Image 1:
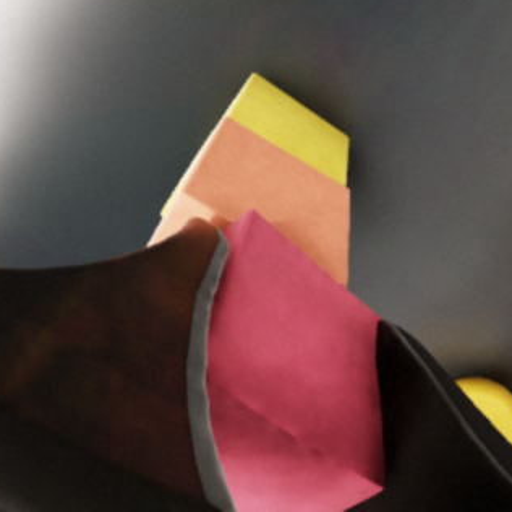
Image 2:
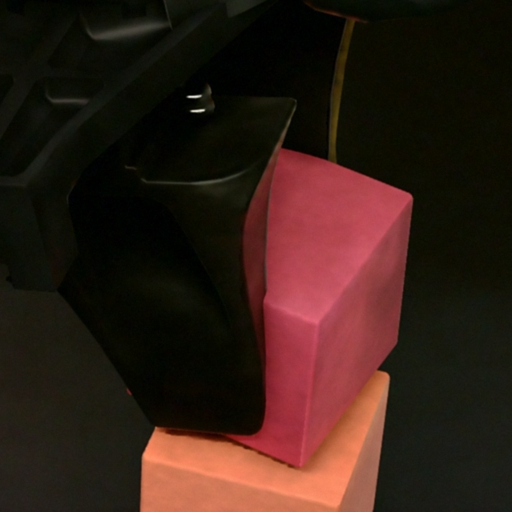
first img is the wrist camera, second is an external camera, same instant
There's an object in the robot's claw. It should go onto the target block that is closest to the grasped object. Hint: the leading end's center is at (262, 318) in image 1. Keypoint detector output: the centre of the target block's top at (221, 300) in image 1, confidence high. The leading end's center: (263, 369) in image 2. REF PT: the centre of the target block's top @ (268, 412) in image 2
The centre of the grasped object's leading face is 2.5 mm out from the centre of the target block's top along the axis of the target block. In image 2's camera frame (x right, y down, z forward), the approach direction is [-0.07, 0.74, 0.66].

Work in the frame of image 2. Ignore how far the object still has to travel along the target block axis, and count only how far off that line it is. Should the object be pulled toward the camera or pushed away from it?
pulled
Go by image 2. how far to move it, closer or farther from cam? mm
closer, 8.2 mm
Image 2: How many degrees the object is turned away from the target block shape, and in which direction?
13° clockwise
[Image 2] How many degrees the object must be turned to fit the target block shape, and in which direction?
13° counterclockwise
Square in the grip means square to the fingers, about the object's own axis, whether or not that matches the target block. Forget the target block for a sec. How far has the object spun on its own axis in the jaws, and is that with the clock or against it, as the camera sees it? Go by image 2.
12 degrees with the clock
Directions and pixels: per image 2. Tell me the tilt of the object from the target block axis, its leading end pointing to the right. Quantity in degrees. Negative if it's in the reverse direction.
1
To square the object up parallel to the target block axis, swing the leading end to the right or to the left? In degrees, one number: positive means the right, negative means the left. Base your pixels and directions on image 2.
-1
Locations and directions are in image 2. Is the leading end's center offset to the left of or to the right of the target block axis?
Left
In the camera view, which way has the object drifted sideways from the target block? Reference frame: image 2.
To the left
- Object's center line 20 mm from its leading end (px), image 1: (241, 401)
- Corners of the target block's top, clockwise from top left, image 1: (180, 189), (350, 287), (255, 381), (112, 305)
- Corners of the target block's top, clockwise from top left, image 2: (201, 323), (392, 370), (340, 508), (139, 457)
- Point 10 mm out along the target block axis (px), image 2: (272, 371)
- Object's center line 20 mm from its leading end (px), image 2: (269, 284)
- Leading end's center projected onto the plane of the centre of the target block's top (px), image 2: (263, 379)
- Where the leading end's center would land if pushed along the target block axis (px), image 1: (264, 309)
